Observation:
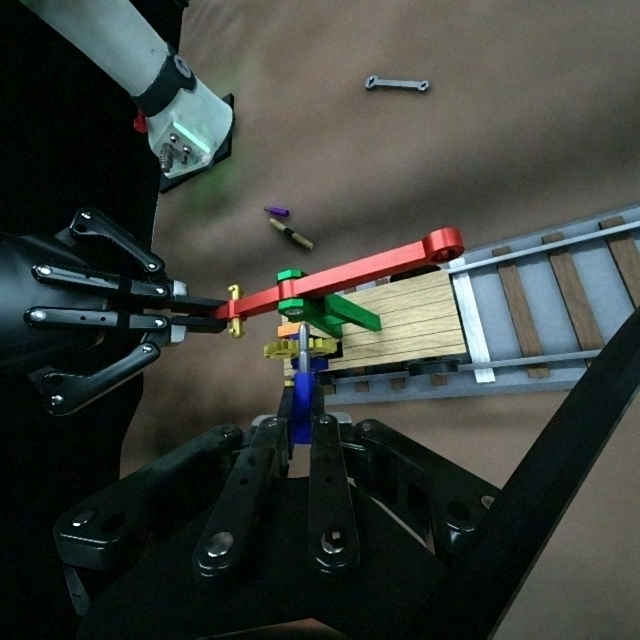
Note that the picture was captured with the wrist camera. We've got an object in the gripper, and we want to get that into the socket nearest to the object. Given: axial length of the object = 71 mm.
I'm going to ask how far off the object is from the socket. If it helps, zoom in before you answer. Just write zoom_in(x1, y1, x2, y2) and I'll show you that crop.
zoom_in(240, 300, 340, 400)
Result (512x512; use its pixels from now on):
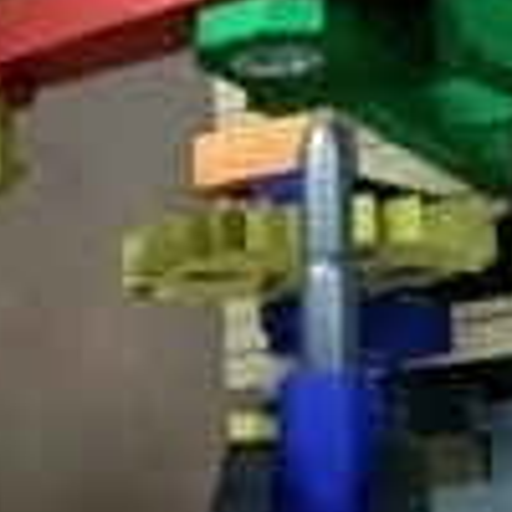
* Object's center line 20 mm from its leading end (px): [327, 281]
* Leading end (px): [324, 125]
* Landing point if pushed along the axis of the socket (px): [319, 51]
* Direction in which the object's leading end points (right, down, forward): [-0.03, -0.97, 0.25]
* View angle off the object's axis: 76°
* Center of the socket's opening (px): [277, 61]

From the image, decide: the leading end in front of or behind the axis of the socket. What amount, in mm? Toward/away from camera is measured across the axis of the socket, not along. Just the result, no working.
3 mm in front
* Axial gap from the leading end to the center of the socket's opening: 10 mm

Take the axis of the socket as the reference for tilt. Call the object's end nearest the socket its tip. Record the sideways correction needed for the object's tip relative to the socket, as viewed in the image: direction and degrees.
Left, 3°

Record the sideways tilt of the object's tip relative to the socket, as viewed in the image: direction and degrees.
Right, 3°
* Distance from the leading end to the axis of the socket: 6 mm
